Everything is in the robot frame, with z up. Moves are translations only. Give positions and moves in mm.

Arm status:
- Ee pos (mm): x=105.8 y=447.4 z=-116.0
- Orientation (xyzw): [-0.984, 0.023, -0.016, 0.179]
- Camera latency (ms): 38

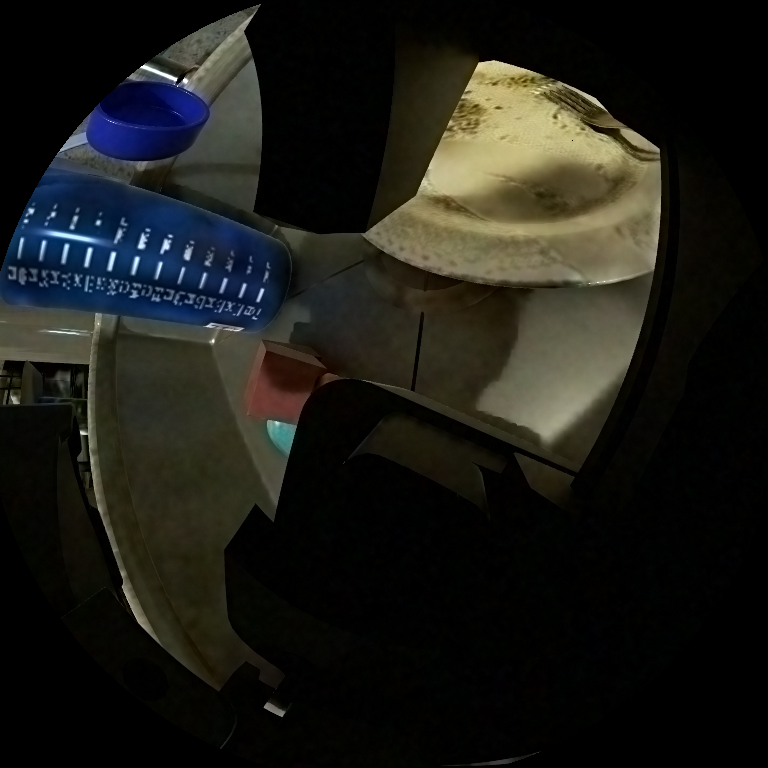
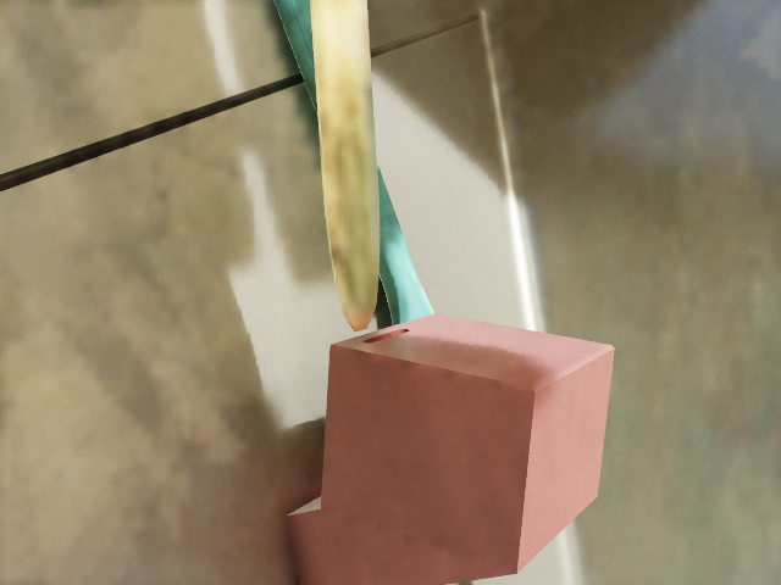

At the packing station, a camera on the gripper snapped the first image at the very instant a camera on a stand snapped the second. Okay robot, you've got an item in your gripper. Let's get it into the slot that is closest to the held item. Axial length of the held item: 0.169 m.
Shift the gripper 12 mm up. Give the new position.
x=105.8 y=447.4 z=-104.0
